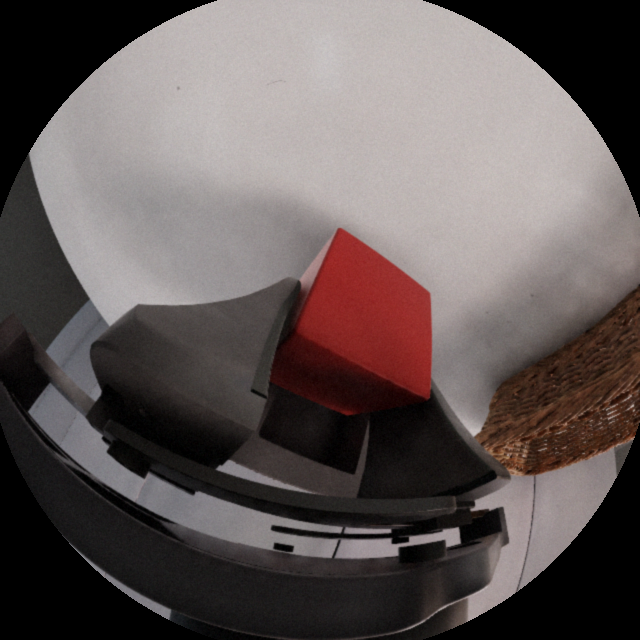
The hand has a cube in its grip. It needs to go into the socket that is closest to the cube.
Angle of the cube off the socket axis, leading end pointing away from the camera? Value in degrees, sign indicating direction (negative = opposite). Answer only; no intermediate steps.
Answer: 4
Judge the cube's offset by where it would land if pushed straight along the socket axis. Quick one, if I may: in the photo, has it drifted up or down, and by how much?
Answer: Up, 27 mm
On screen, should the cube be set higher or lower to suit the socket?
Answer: lower
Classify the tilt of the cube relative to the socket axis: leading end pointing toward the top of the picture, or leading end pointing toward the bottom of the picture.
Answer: up
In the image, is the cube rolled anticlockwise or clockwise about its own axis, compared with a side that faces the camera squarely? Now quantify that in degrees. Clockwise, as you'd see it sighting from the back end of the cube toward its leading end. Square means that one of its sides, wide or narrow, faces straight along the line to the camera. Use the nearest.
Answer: 32° anticlockwise
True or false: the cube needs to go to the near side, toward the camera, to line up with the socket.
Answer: True
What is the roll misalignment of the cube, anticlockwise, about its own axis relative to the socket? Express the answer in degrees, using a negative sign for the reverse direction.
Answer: 4
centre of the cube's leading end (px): [318, 351]
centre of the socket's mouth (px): [327, 409]
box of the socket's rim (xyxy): [257, 341, 375, 475]
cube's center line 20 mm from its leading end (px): [339, 336]
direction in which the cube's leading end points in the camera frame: [-0.45, 0.42, 0.79]
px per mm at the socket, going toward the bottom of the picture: 2.0
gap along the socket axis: 5 mm
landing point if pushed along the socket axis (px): [313, 355]
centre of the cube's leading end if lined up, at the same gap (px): [332, 407]
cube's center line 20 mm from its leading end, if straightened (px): [340, 333]
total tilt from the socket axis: 5°
